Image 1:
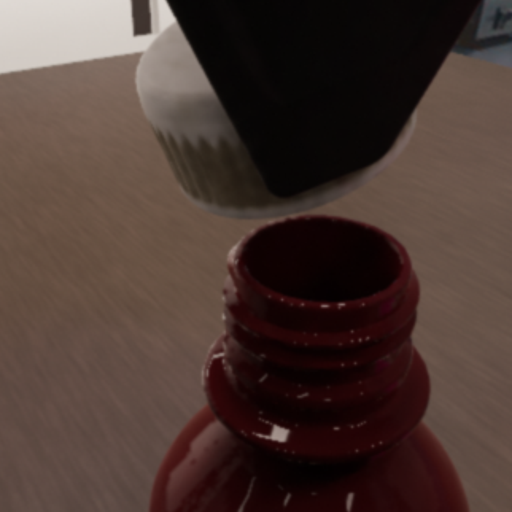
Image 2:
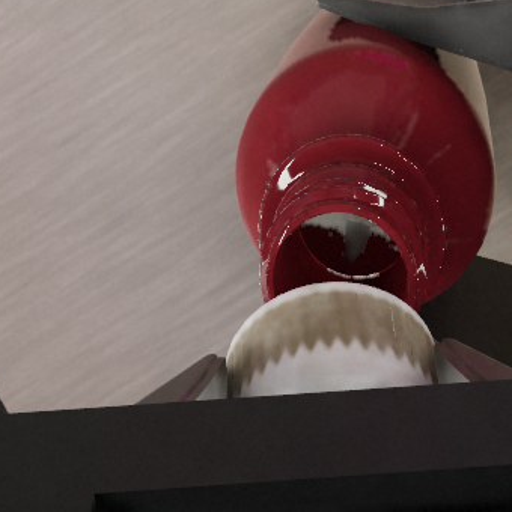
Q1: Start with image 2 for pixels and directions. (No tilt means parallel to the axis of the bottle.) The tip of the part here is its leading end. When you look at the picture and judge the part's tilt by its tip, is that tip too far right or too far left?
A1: The tip is too far left.
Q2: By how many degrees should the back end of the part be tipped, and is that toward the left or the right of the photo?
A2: 14°, toward the left.
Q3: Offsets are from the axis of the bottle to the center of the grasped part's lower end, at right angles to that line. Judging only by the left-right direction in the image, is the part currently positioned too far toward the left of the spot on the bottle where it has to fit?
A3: No
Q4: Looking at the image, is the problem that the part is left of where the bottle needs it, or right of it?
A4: It's right of it.
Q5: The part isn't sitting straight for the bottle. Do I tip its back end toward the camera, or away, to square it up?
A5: Toward
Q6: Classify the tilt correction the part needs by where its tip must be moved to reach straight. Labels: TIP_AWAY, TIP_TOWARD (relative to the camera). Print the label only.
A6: TIP_AWAY
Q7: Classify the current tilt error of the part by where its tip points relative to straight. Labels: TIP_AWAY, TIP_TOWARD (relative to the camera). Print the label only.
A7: TIP_TOWARD
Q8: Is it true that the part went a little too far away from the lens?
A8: Yes
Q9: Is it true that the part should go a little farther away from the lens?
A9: No
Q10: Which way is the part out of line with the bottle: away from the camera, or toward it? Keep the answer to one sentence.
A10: It is out of line away from the camera.
